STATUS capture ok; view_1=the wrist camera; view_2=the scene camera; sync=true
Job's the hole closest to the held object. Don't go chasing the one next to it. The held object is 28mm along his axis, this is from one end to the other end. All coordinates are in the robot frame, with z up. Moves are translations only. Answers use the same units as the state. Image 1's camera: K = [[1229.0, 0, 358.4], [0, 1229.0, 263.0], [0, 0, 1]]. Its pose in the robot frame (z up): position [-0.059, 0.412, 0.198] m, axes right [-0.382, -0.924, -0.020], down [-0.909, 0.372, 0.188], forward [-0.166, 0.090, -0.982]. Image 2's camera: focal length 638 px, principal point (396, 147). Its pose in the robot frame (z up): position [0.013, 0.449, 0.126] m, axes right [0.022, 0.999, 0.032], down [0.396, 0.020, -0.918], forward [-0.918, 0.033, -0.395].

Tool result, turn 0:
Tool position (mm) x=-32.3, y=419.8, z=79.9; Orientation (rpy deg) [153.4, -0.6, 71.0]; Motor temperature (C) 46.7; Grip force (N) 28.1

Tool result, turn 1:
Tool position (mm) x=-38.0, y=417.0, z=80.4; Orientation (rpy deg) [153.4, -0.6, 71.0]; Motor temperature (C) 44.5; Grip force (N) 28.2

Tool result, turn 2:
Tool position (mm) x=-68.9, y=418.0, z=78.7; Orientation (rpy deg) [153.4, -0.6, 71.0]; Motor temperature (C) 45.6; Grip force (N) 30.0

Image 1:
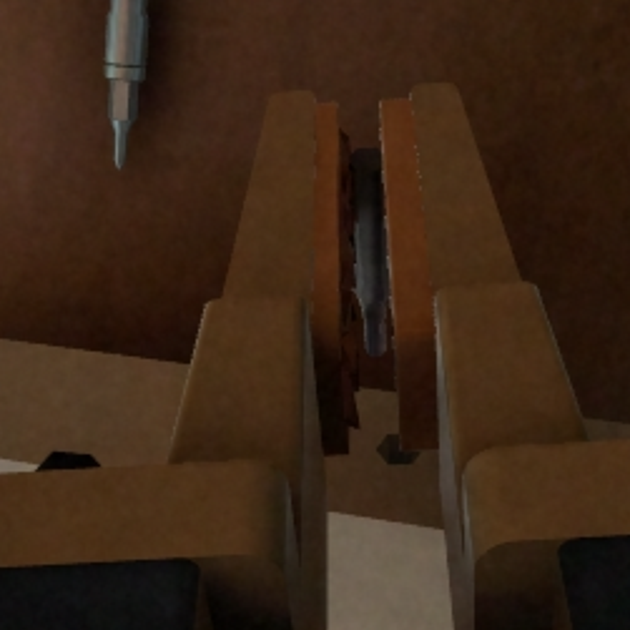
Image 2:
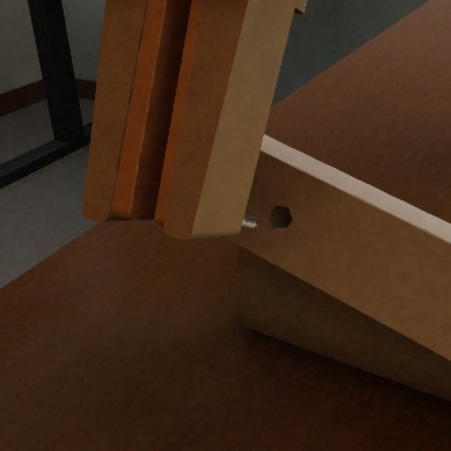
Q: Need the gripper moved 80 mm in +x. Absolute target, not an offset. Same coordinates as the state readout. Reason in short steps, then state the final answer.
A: Now at x=-68.9, y=418.0, z=78.7
Move by x=80.0, y=0.0, z=0.0
x: -68.9 + 80.0 = 11.1
y: 418.0 + 0.0 = 418.0
z: 78.7 + 0.0 = 78.7
Answer: x=11.1, y=418.0, z=78.7
